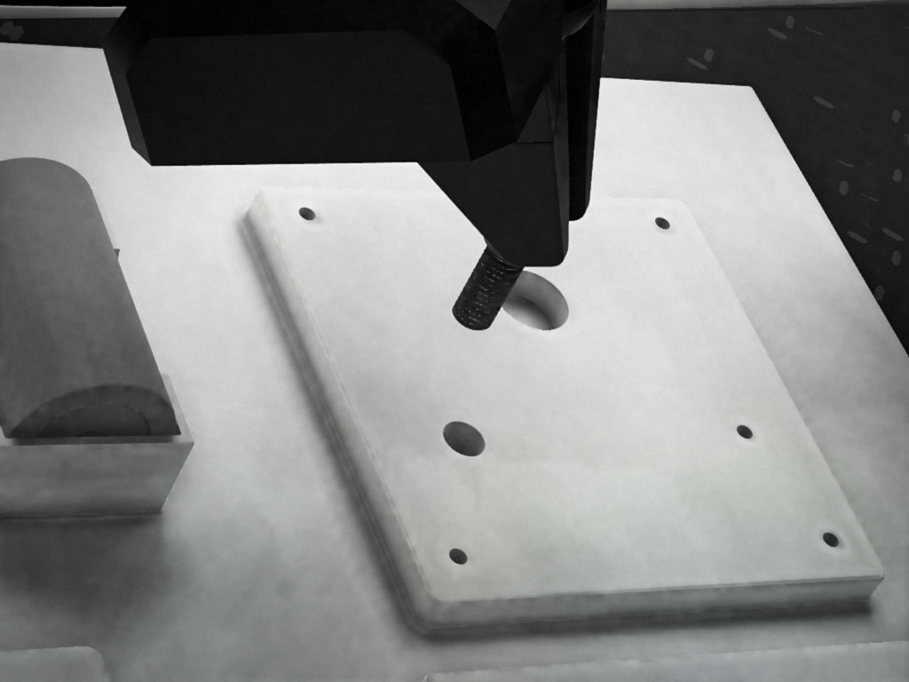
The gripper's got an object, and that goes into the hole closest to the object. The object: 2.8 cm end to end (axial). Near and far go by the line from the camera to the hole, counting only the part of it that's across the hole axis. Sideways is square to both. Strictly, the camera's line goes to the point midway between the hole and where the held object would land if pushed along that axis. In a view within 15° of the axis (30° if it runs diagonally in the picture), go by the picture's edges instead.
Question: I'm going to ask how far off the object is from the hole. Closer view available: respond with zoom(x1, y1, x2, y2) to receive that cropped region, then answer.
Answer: zoom(300, 200, 600, 500)
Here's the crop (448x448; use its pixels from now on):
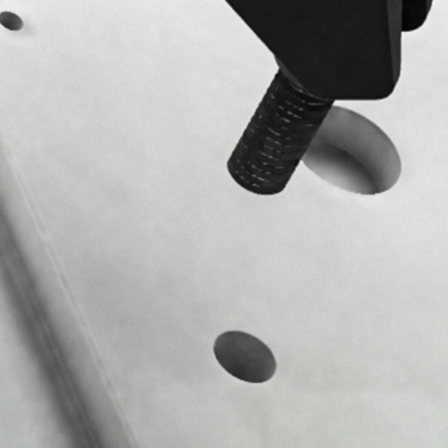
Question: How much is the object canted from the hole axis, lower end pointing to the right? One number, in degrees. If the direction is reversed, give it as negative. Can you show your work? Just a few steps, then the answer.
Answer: Lower end at x=256, y=174
10 mm back along its center line: x=286, y=120
If it were straight, that would be at x=287, y=121
The difference has a component of 0.8 px to the left
At about 7.91 px/mm, that's 0.8 / 7.91 = 0.1 mm
Its upper end leans asin(0.1 / 10) = 1° that way, so its lower end points to the right
So: 1
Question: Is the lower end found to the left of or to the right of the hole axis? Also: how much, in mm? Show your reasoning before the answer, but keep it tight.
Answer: Lower end at x=256, y=174, hole at x=245, y=356
Gap along the axis ≈ 31.3 mm
Pushed straight in, it lands at x=164, y=332
Its miss has a component of 82.0 px to the left
Scale that way ≈ 7.52 px/mm
Offset = 82.0 / 7.52 = 10.9 mm
So: left, 10.9 mm
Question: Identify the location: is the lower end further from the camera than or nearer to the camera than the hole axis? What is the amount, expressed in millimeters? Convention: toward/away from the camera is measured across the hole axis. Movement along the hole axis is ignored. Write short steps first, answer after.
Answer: Lower end at x=256, y=174, hole at x=245, y=356
Gap along the axis ≈ 31.3 mm
Pushed straight in, it lands at x=164, y=332
Its miss has a component of 21.1 px nearer to the camera
Scale that way ≈ 4.97 px/mm
Offset = 21.1 / 4.97 = 4.2 mm
So: nearer, 4.2 mm
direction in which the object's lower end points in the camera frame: [-0.38, 0.67, 0.64]
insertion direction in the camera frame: [-0.39, 0.67, 0.64]
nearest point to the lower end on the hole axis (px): x=339, y=199
